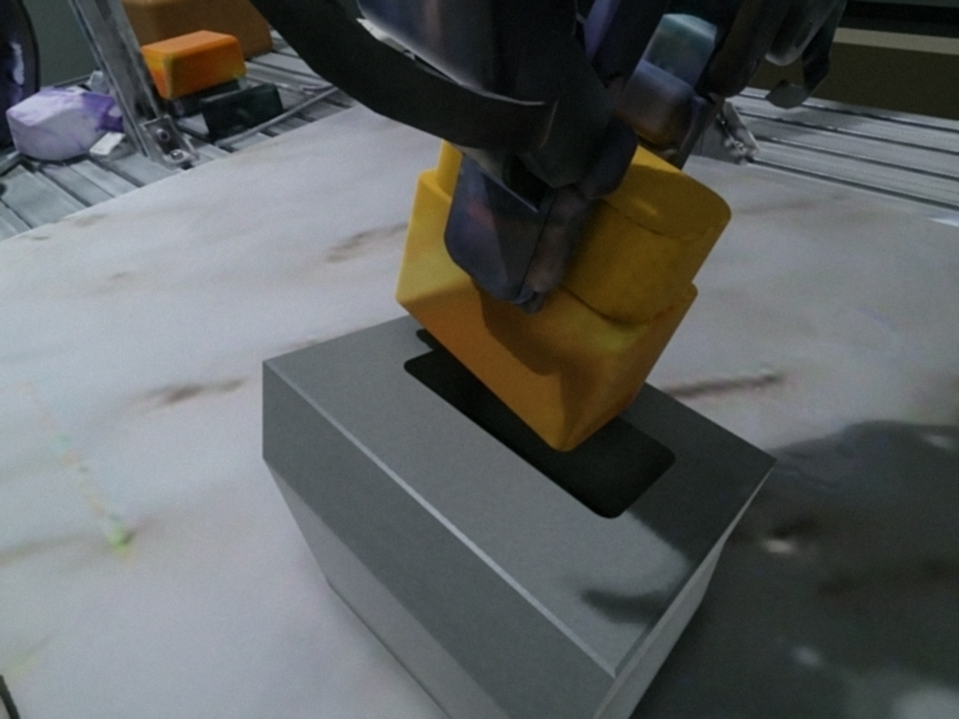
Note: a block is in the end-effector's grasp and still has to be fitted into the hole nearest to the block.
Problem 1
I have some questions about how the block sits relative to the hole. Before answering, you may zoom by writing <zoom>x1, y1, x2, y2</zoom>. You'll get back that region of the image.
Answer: <zoom>240, 100, 800, 660</zoom>
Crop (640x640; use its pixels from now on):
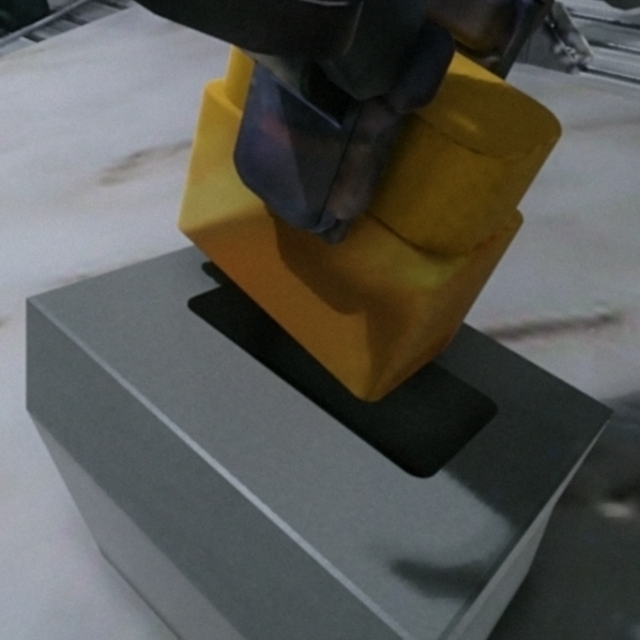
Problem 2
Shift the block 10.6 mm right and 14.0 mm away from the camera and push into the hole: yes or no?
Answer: No. That move goes the wrong way. Tilt the block's back end 4.7° left and 10.9° away from the camera, pivoting on its leading end. Shift the block 10.6 mm right and 14.0 mm towards the camera. Then guide it straight in.
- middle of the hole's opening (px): (337, 353)
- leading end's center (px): (309, 281)
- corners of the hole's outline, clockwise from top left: (179, 302), (279, 263), (504, 407), (423, 485)
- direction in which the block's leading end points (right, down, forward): [-0.23, 0.69, 0.69]
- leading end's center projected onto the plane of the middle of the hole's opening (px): (302, 307)
